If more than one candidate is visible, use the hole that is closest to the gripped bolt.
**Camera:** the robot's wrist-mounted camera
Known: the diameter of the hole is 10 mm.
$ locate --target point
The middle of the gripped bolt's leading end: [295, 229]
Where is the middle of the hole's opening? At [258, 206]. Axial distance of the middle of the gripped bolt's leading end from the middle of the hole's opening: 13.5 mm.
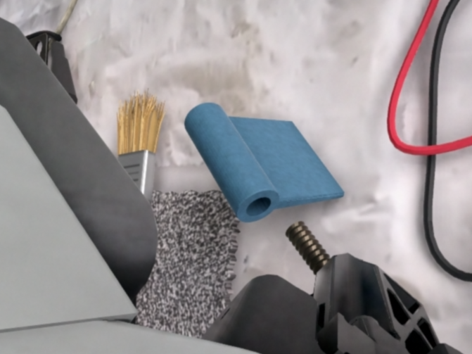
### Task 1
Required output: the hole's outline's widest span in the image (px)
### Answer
27 px
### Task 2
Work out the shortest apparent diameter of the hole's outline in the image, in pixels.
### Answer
15 px
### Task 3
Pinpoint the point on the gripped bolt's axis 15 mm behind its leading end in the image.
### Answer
[317, 259]
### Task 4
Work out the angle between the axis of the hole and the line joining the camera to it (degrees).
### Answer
58 degrees
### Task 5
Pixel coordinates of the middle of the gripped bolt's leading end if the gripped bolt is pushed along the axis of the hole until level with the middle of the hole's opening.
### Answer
[277, 202]
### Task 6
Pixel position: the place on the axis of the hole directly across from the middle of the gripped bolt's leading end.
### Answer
[276, 235]
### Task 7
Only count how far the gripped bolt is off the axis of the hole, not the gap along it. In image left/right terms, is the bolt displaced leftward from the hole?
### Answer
No
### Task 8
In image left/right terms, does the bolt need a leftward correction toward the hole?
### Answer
Yes
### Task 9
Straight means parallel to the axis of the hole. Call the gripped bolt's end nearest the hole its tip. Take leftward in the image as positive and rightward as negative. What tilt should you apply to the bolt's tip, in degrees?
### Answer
-3°
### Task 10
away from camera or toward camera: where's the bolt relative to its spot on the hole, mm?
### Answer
away from camera, 4.5 mm
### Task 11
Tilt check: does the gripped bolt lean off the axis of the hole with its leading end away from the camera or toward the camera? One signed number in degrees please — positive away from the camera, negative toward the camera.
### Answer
+5
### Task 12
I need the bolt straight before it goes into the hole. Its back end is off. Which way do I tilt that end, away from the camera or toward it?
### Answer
Away from the camera.
